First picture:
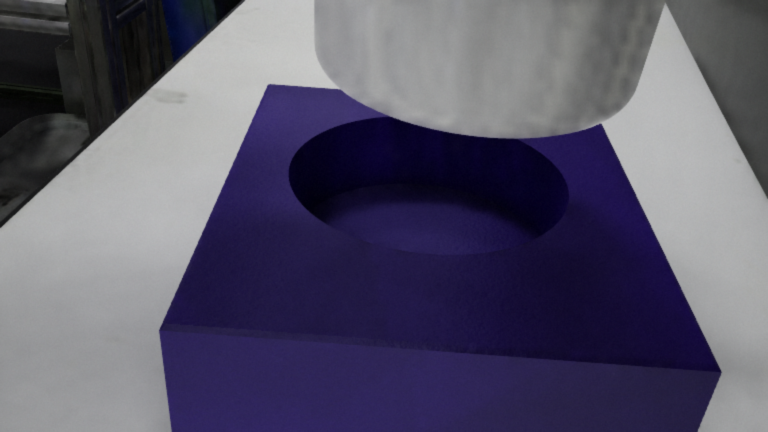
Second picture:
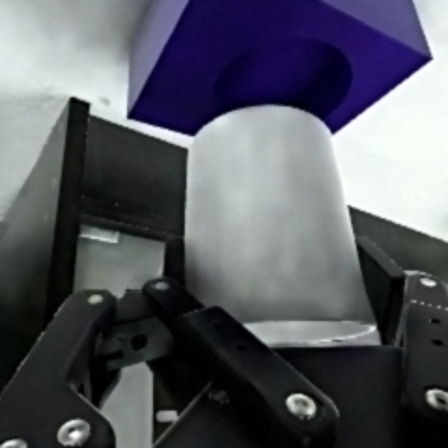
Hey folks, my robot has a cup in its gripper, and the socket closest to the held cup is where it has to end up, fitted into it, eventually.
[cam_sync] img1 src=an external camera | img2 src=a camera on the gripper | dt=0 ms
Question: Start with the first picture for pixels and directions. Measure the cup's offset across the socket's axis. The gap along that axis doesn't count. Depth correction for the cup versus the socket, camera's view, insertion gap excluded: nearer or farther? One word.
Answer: farther
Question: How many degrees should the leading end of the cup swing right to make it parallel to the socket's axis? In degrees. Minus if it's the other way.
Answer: 1
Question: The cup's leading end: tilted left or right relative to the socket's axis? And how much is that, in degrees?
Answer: 1 degree left
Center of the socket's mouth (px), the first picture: (428,174)
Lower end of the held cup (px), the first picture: (470,76)
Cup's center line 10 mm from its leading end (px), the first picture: (478,28)
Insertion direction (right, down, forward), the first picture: [-0.06, 0.84, 0.53]
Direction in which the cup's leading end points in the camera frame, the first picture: [-0.09, 0.84, 0.54]
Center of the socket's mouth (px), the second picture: (280,93)
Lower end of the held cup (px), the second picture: (258,146)
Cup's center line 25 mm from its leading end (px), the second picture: (262,196)
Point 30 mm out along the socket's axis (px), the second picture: (287,146)
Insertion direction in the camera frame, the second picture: [-0.04, -0.92, 0.40]
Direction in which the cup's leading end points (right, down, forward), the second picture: [-0.02, -0.92, 0.38]
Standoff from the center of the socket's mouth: 3.00 cm
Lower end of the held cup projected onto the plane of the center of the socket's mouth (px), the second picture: (252,93)
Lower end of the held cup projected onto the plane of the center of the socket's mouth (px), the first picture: (454,203)
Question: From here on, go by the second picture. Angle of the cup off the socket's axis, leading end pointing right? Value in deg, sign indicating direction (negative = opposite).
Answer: 1
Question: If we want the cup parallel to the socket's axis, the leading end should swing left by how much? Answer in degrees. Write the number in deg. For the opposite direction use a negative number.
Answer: 1
